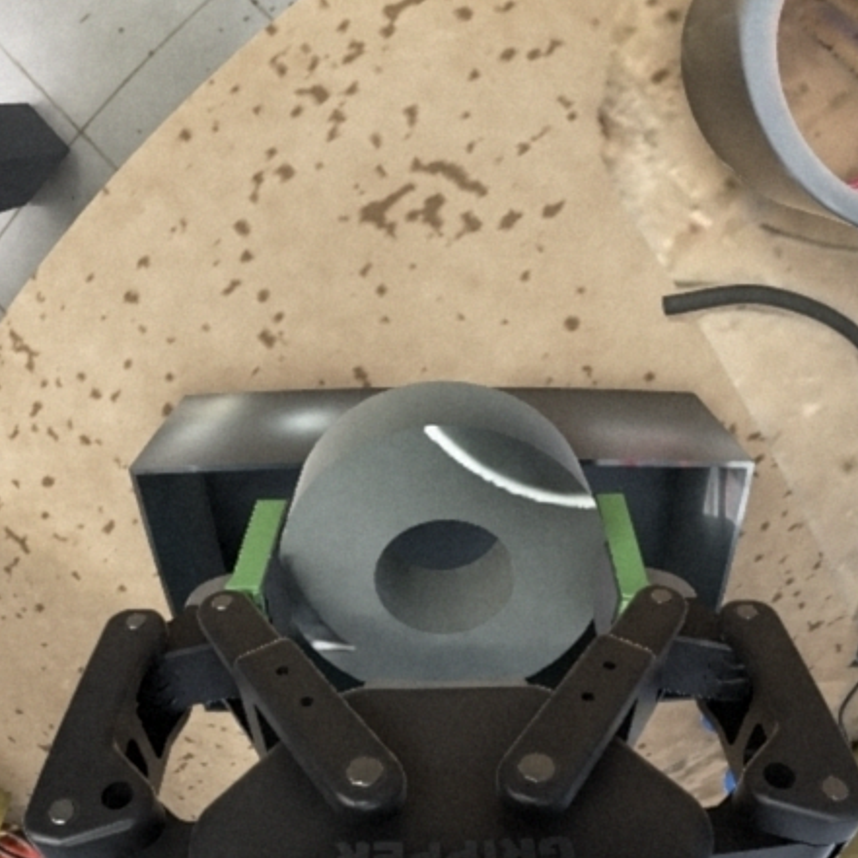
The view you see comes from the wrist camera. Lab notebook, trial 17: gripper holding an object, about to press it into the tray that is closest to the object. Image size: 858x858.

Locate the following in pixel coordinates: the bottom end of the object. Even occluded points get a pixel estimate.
(441, 519)
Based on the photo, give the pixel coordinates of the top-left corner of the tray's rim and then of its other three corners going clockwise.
(136, 472), (754, 465), (691, 696), (203, 709)
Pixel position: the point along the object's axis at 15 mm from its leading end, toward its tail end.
(443, 549)
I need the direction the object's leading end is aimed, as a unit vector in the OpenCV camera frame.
[-0.09, -0.55, 0.83]
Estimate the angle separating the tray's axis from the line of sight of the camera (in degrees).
38°
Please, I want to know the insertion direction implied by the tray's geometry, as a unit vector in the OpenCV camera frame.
[-0.09, -0.55, 0.83]
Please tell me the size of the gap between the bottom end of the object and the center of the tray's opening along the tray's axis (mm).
5 mm
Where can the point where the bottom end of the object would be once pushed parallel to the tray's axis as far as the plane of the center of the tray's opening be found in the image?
(441, 509)
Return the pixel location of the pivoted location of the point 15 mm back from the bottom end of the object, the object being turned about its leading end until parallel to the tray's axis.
(443, 549)
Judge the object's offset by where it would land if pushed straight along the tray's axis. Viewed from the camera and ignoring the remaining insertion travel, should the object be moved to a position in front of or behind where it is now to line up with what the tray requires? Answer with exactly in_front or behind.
behind
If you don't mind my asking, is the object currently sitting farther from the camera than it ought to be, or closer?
closer
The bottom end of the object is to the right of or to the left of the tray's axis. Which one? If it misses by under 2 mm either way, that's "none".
none
